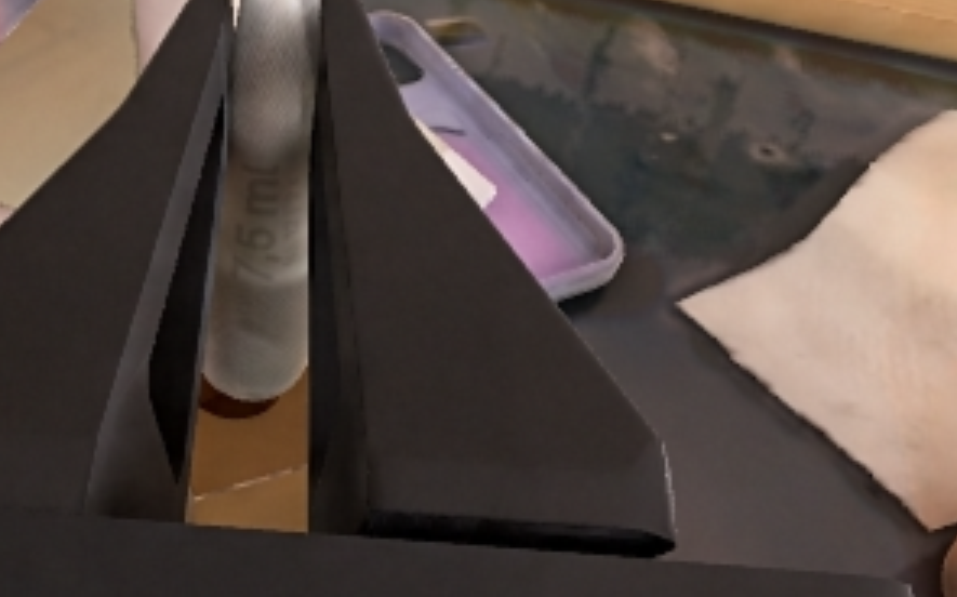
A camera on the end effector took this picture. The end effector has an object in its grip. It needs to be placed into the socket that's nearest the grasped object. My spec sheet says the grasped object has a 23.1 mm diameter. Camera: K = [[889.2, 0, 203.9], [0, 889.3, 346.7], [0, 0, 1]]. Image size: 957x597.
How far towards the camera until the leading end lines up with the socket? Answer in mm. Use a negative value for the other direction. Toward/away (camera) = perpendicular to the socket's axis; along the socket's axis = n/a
-16
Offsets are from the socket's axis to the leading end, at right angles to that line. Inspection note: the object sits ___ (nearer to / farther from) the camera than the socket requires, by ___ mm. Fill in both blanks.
Nearer to, 16 mm
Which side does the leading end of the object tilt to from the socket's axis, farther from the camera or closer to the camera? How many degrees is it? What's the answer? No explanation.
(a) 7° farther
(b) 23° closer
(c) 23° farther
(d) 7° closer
a
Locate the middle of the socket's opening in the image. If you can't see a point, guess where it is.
[234, 376]
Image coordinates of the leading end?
[252, 357]
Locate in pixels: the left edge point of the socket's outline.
[183, 373]
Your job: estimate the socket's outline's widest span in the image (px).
103
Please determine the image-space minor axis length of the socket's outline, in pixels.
83
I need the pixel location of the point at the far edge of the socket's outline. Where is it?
[236, 335]
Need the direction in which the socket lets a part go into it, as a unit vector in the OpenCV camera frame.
[0.01, 0.61, 0.79]
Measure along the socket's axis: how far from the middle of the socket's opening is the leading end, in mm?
28 mm
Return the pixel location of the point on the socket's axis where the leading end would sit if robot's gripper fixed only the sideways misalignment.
[237, 297]
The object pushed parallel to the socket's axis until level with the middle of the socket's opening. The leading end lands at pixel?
[247, 433]
